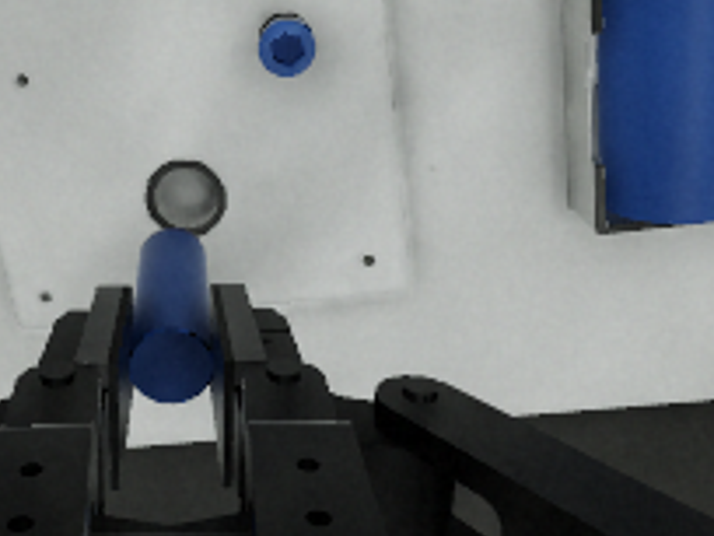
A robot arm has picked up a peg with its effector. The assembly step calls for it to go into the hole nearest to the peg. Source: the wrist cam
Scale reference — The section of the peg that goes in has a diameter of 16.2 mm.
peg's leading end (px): (172, 258)
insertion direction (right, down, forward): [0.11, -0.32, 0.94]
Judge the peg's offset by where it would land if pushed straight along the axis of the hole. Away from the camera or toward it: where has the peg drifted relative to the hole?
Away from it
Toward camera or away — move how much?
6.5 mm toward the camera.
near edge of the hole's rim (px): (196, 170)
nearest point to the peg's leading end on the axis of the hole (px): (173, 231)
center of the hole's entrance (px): (186, 199)
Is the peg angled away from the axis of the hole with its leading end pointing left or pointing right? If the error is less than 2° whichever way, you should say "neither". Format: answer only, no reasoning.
left
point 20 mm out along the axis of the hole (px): (176, 225)
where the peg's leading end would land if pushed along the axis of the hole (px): (185, 223)
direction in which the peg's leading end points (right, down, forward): [-0.02, -0.33, 0.94]
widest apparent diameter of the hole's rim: 65 px
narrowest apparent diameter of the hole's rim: 60 px
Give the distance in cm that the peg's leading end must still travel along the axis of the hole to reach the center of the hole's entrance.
Can't tell exactly at this size: about 1.40 to 3.60 cm. A closer look would help.
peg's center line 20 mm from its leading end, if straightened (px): (159, 293)
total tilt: 8°
